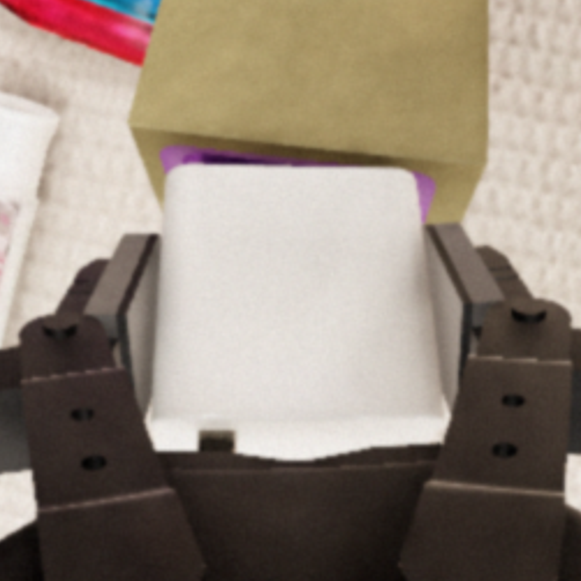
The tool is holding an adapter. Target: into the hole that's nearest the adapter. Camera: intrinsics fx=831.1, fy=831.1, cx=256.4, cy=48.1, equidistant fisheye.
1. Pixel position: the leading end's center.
(288, 201)
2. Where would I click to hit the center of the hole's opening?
(296, 192)
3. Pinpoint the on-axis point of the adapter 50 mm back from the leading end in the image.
(295, 446)
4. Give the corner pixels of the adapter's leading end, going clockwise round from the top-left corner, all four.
(164, 161), (420, 166), (395, 234), (169, 231)
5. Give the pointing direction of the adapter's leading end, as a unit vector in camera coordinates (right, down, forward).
[0.00, -0.74, 0.68]
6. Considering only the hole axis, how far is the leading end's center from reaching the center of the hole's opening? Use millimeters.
10.7 mm
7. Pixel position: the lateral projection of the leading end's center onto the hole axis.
(290, 235)
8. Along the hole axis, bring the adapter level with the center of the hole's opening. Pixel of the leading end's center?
(295, 154)
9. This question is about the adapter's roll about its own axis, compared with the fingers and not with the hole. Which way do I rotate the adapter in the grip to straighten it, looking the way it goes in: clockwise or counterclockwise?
counterclockwise
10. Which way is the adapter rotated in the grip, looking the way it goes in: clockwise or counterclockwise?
clockwise
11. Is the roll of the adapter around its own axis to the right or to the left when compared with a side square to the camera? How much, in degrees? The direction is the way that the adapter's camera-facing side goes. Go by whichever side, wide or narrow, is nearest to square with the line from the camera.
Right, 6°
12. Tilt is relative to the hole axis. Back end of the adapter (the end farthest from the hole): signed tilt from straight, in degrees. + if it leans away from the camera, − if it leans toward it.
-9°
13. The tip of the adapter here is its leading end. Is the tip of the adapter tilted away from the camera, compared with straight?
Yes
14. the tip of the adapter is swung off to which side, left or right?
left
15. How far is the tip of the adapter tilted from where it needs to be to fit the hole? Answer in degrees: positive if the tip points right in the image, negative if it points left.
-9°
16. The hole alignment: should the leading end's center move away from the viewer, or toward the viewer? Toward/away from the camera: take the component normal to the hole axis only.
Away
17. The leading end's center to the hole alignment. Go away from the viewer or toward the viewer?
Away
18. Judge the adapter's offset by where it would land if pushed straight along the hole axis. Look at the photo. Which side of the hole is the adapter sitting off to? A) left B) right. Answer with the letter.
A
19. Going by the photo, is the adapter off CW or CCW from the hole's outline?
It's off 5° CW.
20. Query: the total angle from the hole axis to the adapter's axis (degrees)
13°
